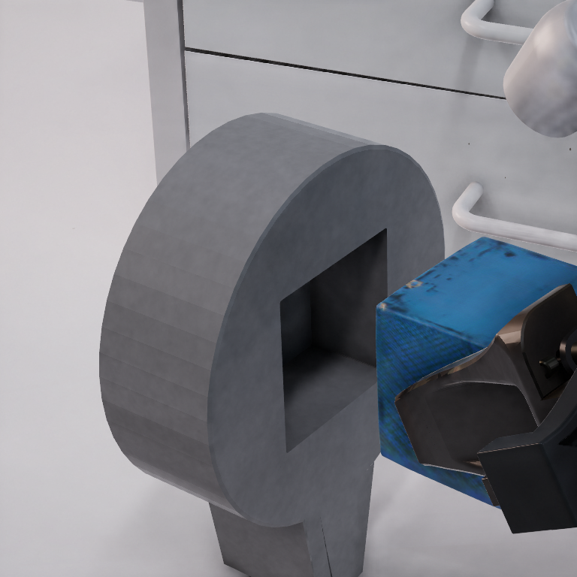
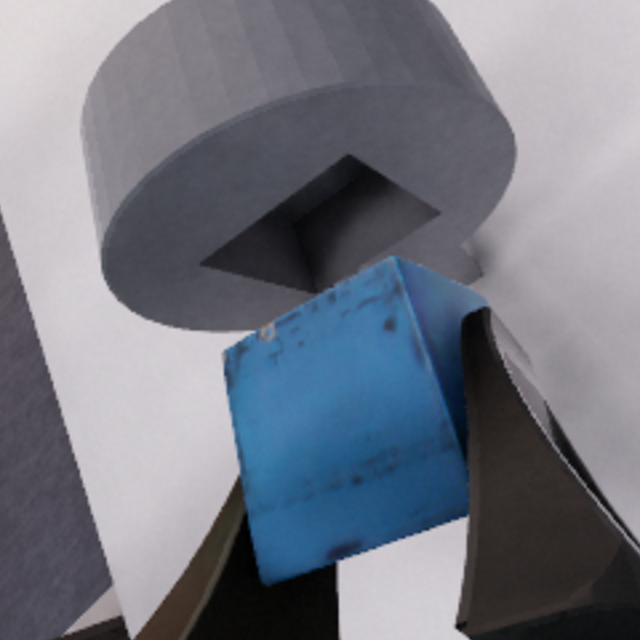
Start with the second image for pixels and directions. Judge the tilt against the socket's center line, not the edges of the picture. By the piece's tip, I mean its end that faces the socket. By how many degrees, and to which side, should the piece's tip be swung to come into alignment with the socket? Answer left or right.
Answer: 3.9 degrees, left
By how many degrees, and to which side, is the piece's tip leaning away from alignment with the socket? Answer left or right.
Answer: 3.9 degrees, right
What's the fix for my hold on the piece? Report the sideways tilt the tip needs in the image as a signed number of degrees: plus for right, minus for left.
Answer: -3.9°
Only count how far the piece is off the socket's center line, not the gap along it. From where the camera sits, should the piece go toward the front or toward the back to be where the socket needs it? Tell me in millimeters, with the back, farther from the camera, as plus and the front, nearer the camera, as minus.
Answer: +8.1 mm
